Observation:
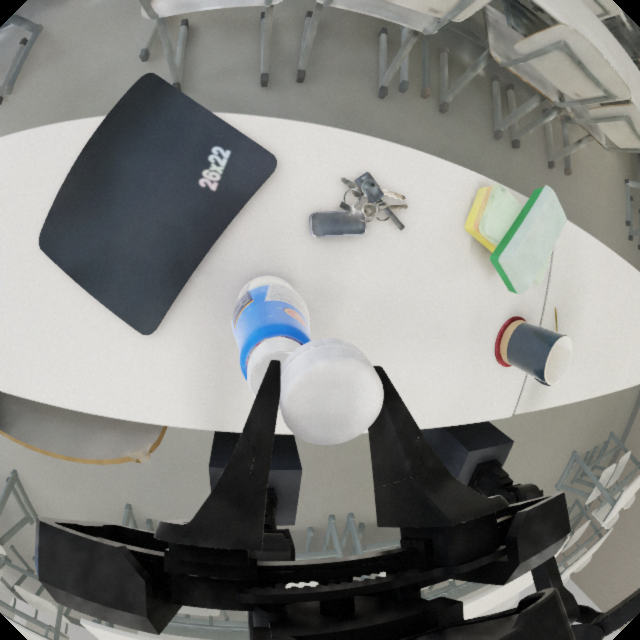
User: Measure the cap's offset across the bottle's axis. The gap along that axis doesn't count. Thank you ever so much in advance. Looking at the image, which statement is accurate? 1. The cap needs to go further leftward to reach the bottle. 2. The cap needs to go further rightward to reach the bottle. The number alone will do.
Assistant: 1

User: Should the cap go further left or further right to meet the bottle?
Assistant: left

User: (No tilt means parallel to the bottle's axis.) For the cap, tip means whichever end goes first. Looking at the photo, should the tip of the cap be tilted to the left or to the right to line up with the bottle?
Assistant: To the left.

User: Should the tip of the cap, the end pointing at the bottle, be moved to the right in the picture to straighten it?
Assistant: No

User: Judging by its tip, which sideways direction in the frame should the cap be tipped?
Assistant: Left

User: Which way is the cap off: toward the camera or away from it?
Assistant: Toward the camera, 2 mm.

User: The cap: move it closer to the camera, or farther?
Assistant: Farther

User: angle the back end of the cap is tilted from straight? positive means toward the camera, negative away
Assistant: -4°

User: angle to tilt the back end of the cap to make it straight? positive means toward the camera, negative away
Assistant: +4°
